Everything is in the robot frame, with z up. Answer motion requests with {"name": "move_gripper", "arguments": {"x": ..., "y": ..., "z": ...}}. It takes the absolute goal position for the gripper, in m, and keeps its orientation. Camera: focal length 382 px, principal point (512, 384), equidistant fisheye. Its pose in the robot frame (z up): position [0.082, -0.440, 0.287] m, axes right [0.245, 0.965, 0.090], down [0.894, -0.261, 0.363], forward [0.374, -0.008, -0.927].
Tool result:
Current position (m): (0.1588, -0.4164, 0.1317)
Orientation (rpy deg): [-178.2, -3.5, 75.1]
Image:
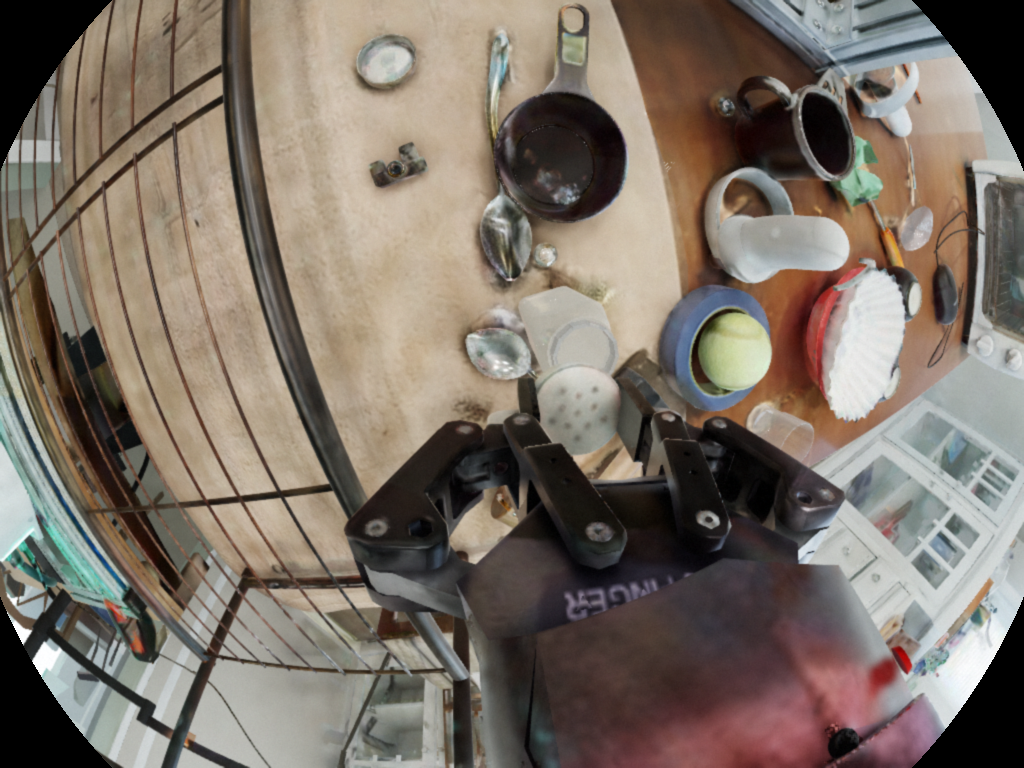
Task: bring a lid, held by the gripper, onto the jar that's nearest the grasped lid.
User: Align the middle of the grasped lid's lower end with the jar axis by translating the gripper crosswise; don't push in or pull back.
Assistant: {"name": "move_gripper", "arguments": {"x": 0.1472, "y": -0.4000, "z": 0.1317}}
